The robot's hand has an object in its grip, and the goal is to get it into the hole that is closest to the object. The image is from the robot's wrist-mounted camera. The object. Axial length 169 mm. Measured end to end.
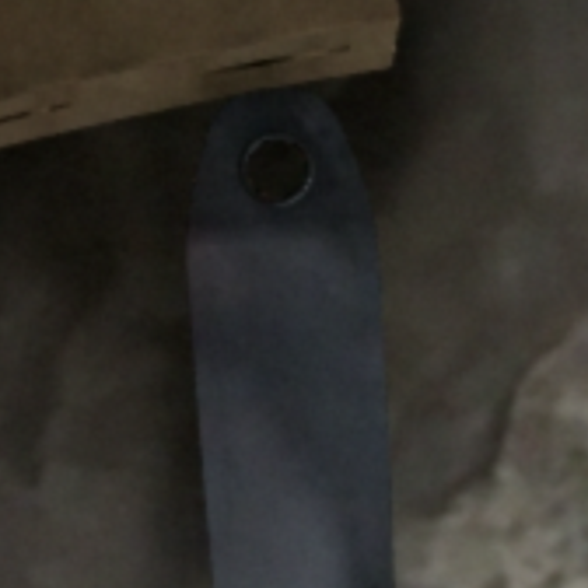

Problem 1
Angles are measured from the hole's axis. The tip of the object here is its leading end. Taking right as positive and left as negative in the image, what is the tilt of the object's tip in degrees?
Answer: 7°
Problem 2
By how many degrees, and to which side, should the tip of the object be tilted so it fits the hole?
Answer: 7° to the left
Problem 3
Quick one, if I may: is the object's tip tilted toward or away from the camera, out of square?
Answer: Toward
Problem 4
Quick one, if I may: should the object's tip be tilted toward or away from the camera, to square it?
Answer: Away
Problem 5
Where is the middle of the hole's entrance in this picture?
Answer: [266, 62]
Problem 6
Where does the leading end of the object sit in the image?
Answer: [271, 88]
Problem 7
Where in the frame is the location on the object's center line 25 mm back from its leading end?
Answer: [283, 271]
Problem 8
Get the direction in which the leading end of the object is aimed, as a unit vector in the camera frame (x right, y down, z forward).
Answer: [-0.07, -0.98, -0.20]
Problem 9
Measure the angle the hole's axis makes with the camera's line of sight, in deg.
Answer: 70
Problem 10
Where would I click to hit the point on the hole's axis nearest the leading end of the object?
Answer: [270, 83]
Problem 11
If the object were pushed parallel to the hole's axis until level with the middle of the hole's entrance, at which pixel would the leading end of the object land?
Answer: [266, 67]
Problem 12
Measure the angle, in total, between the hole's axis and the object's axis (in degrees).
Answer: 12
